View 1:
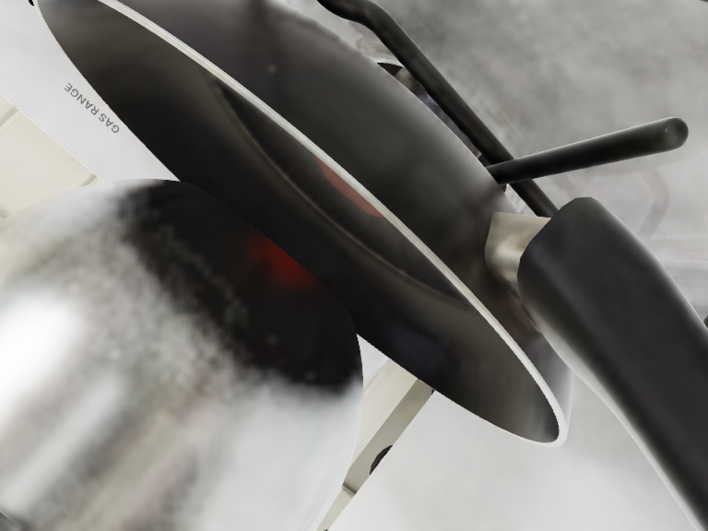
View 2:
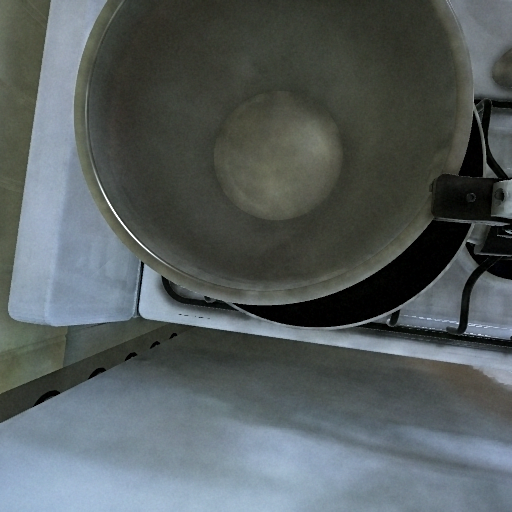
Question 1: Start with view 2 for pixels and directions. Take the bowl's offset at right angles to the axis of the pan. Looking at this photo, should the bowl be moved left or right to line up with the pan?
It should be moved right.
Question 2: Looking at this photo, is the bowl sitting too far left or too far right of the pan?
It's sitting too far left.
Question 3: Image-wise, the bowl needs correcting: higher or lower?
Lower
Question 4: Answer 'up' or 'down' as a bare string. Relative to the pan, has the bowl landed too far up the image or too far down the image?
up
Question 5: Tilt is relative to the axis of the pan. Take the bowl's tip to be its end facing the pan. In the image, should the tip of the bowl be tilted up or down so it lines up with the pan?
down
